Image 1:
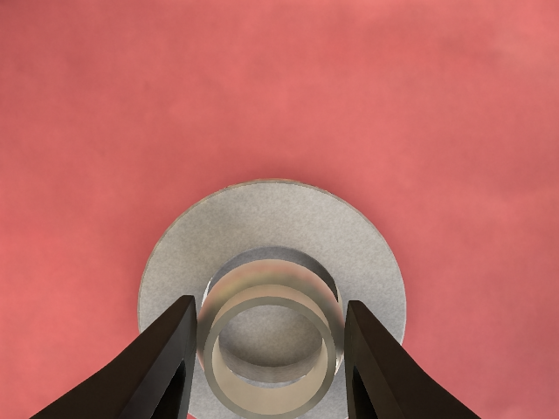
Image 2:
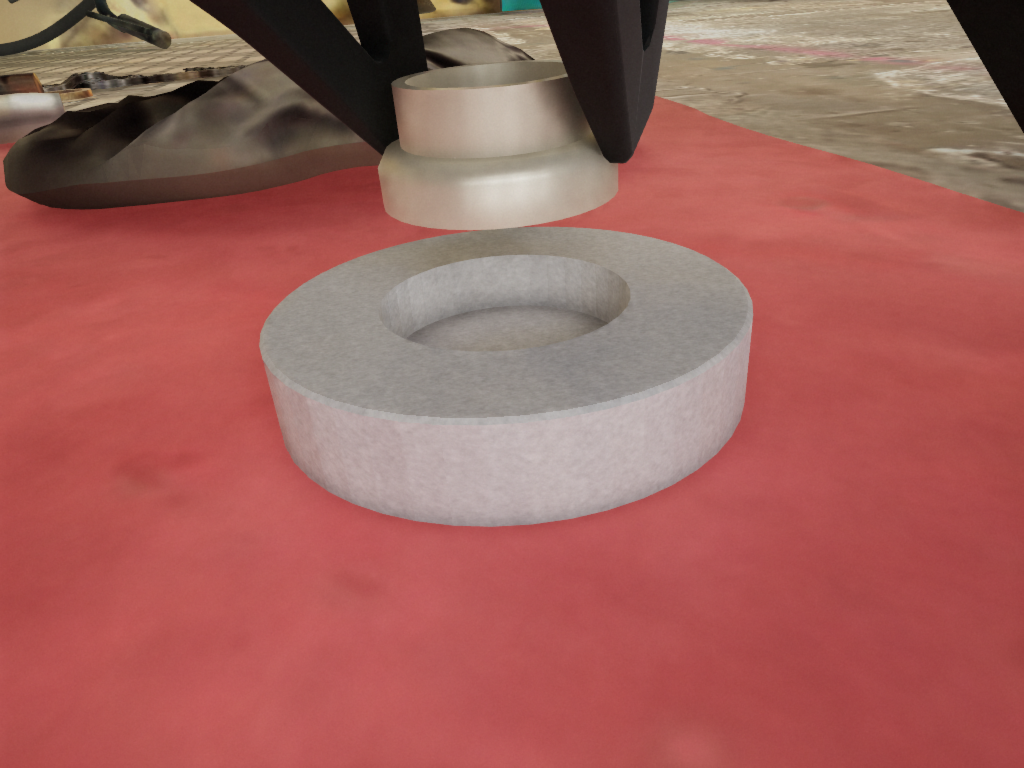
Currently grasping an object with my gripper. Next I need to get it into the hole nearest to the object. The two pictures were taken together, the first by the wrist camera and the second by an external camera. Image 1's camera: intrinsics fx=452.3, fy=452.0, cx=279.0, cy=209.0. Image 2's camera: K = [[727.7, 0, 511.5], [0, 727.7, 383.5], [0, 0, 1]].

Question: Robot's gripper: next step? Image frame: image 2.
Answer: Move the object 2 mm to the near side. Then guide it straight in.
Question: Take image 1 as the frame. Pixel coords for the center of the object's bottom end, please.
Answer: [270, 329]
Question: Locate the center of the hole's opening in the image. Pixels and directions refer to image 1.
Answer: [272, 315]
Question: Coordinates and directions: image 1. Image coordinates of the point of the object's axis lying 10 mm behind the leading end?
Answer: [270, 345]
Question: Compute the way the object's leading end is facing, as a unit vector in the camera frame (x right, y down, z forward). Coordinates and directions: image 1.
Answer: [-0.01, -0.13, 0.99]
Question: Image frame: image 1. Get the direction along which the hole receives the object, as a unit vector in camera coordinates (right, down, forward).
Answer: [-0.01, -0.11, 0.99]
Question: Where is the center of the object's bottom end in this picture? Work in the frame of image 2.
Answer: [500, 192]
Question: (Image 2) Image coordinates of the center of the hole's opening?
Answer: [504, 295]
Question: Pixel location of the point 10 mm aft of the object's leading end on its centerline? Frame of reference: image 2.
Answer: [495, 128]
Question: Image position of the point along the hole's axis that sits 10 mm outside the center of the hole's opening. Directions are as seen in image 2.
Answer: [499, 239]
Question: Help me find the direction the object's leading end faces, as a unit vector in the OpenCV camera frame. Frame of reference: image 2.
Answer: [0.08, 0.87, 0.50]
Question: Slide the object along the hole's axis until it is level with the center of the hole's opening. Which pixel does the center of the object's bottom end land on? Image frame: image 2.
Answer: [508, 291]
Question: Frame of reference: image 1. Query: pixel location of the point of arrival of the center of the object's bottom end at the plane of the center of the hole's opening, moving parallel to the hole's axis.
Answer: [271, 308]
